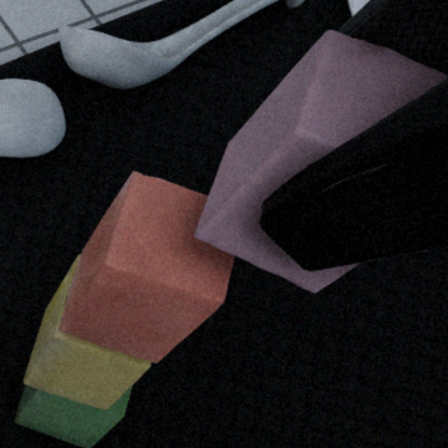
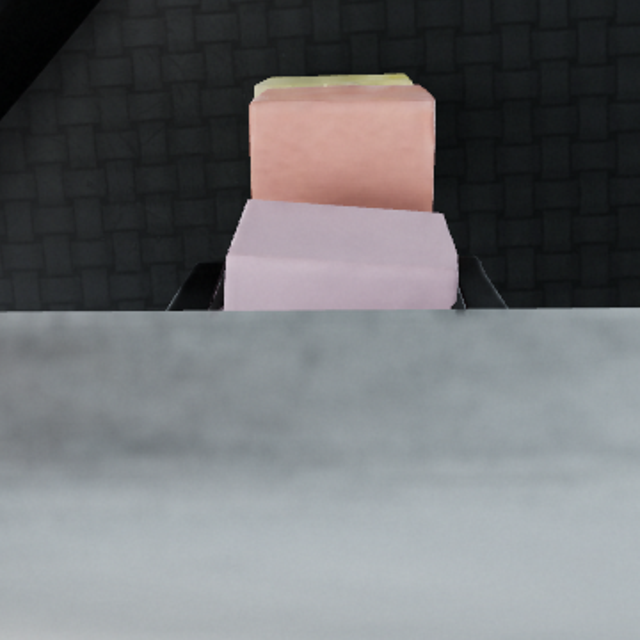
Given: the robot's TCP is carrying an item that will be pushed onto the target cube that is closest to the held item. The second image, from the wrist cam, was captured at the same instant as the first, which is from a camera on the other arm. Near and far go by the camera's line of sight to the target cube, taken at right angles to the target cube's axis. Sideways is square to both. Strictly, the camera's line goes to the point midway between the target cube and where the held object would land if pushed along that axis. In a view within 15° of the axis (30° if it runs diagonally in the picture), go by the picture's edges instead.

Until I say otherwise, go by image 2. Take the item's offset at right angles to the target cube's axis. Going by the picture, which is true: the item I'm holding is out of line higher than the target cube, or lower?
lower

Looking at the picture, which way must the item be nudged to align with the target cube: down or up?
Up

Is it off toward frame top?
No

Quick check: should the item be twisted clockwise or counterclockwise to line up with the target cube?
counterclockwise

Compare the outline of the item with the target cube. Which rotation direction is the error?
Clockwise

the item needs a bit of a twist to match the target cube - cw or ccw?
ccw

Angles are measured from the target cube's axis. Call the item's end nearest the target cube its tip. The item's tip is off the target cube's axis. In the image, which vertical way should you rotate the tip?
Down

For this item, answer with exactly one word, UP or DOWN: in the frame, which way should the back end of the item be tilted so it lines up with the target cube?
UP
